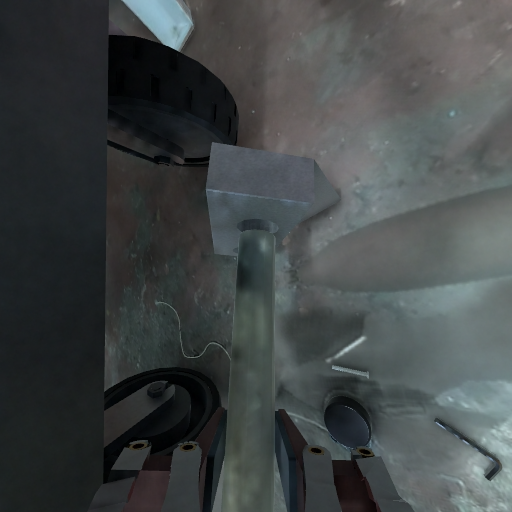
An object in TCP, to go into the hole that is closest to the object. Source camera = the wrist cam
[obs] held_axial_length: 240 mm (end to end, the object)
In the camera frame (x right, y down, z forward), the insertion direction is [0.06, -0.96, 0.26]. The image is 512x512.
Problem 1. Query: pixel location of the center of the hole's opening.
(257, 227)

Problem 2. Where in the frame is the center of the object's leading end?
(257, 235)

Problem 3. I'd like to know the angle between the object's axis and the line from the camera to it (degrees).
69

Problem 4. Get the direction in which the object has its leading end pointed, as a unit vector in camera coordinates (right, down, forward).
[0.06, -0.96, 0.26]

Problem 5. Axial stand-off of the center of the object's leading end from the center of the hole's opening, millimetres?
3 mm

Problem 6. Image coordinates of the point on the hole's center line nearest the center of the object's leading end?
(257, 232)

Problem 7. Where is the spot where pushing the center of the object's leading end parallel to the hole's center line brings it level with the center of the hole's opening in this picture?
(257, 231)

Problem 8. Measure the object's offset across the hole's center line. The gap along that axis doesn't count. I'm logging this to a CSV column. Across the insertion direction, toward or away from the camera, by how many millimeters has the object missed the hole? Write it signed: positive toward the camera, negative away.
-6

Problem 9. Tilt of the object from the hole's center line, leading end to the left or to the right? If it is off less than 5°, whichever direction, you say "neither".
neither

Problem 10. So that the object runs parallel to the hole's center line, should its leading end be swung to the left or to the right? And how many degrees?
0°
